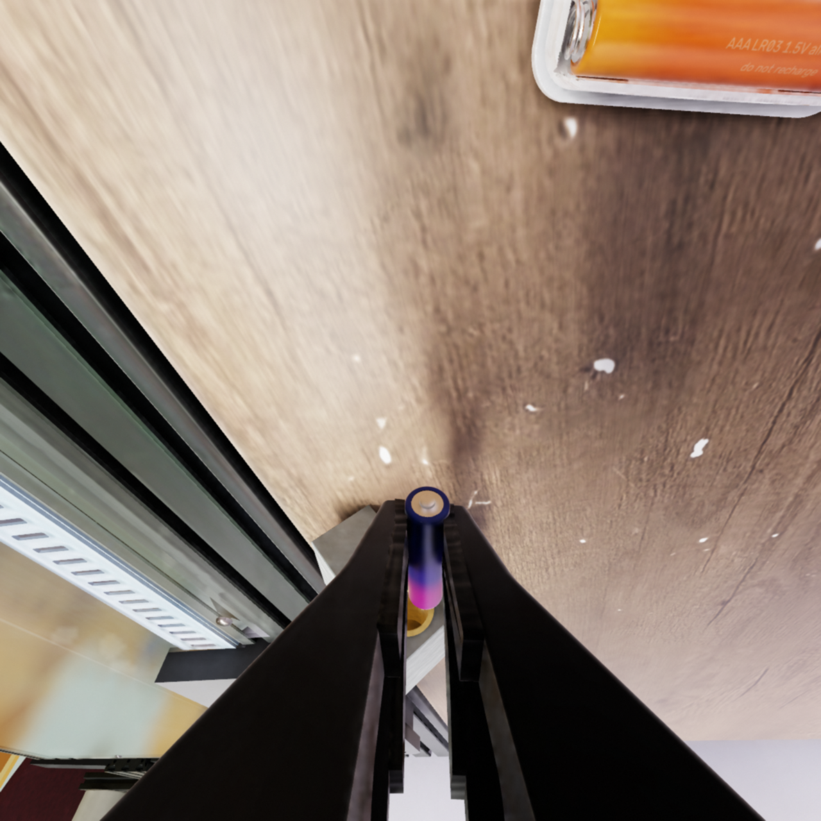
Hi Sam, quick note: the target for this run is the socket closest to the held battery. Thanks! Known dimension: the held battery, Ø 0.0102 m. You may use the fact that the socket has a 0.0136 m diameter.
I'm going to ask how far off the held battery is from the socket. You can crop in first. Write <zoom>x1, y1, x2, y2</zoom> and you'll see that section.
<zoom>310, 530, 490, 710</zoom>
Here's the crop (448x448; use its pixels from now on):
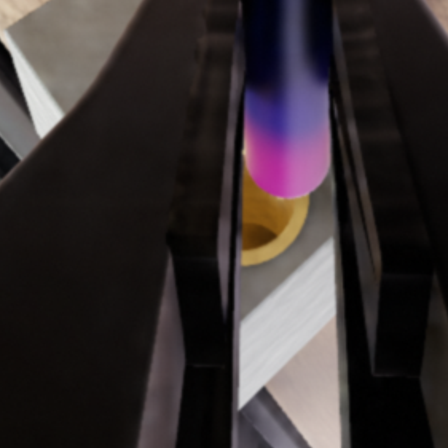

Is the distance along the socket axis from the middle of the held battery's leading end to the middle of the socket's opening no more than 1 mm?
No
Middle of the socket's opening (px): [243, 193]
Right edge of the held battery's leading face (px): [330, 157]

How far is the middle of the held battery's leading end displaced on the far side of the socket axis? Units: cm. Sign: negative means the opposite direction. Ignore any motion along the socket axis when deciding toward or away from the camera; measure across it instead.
-0.1
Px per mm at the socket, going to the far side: 8.1
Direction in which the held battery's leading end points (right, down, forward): [0.02, 0.77, 0.64]
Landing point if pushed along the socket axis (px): [286, 198]
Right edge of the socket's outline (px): [296, 193]
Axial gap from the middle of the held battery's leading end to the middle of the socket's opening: 1.2 cm
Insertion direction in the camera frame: [0.01, 0.76, 0.65]
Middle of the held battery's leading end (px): [287, 157]
